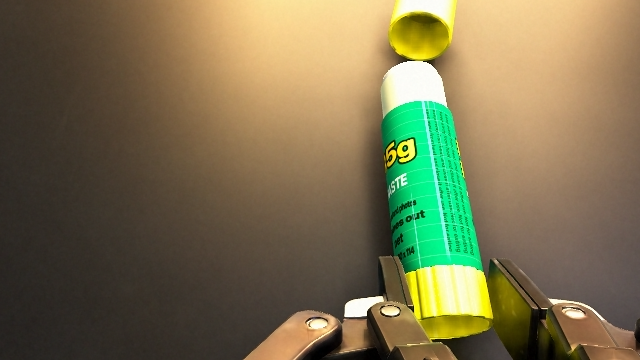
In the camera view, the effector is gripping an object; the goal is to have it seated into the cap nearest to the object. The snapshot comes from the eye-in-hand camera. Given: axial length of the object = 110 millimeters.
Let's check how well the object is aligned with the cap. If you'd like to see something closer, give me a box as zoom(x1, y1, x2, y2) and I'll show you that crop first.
zoom(250, 0, 570, 320)
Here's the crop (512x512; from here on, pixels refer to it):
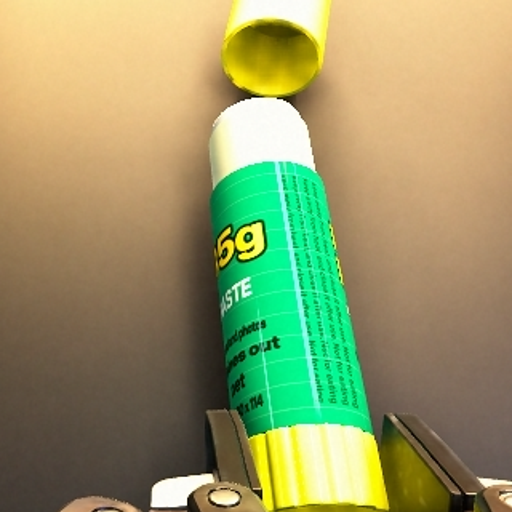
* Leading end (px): (255, 128)
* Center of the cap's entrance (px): (270, 60)
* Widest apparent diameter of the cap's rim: 94 px
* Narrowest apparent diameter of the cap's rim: 72 px
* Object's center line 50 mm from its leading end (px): (278, 279)
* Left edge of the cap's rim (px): (224, 53)
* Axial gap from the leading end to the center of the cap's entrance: 29.4 mm
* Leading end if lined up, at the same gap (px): (256, 130)

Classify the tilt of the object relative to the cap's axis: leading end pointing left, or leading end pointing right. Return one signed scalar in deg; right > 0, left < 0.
-15

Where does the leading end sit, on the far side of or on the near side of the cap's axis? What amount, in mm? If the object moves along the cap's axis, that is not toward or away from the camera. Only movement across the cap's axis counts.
Near side, 0.9 mm

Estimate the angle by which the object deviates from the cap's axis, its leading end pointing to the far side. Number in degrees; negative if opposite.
-1

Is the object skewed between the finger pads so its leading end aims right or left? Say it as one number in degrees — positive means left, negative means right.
2
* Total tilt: 15 degrees
